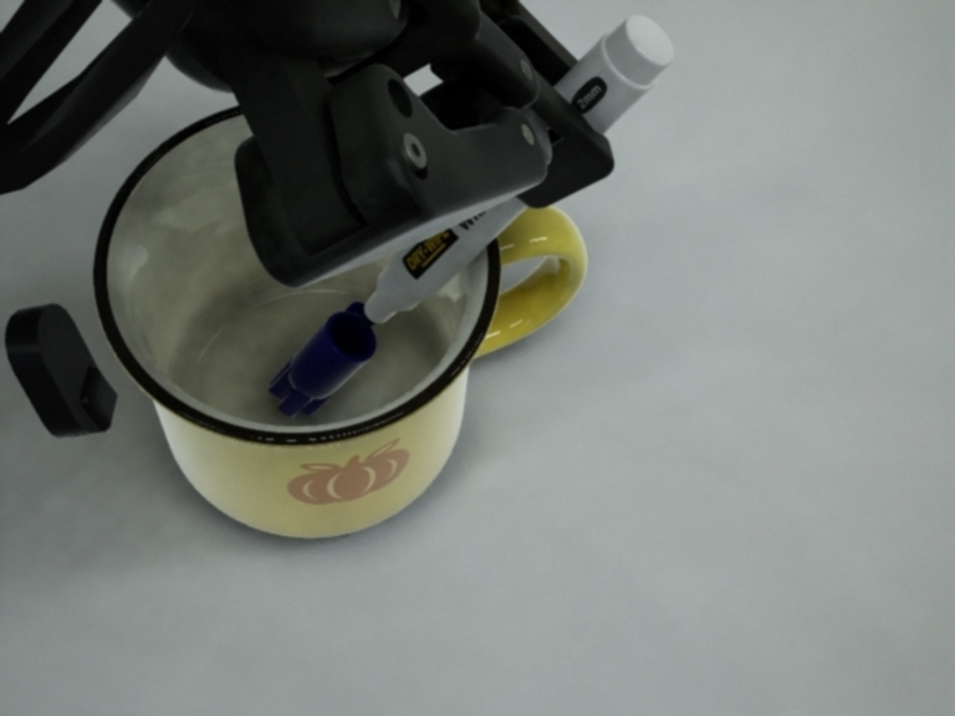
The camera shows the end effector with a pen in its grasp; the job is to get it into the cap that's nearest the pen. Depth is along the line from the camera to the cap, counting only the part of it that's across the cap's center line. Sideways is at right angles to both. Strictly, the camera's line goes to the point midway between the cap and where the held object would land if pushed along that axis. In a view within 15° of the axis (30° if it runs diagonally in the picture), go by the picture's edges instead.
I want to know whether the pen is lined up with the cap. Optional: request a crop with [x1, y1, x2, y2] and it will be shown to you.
[290, 260, 420, 390]
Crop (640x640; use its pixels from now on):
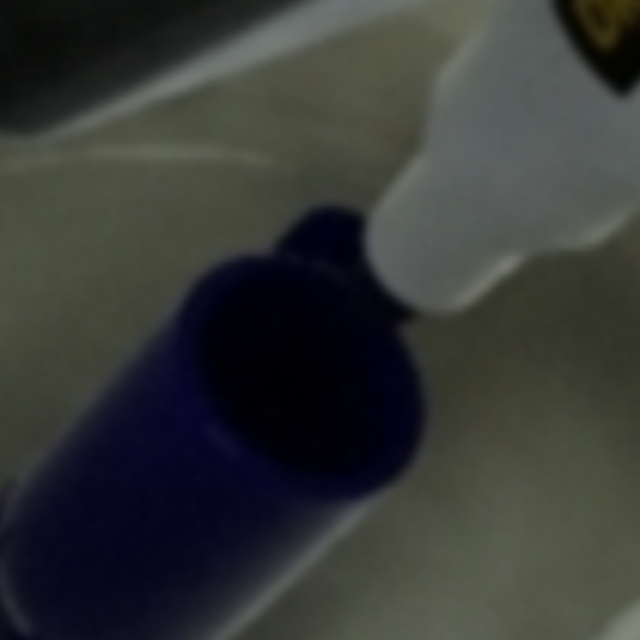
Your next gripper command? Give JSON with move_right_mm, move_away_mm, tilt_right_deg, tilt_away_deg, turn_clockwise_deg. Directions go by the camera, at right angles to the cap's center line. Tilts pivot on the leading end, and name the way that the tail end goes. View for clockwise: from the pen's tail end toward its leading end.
{"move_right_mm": 0.0, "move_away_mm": -2.8, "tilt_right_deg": 0, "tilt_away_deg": 0, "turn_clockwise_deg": 0}
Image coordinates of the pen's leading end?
[357, 319]
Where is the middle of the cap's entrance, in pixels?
[303, 373]
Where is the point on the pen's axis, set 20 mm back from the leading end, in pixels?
[536, 142]
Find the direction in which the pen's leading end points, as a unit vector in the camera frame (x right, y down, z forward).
[-0.54, 0.45, 0.71]
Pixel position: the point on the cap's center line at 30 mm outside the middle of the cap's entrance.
[574, 103]
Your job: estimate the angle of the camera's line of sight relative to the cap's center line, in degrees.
41
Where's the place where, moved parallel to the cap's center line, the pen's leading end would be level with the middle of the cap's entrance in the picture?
[330, 347]
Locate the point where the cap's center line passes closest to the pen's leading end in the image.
[331, 346]
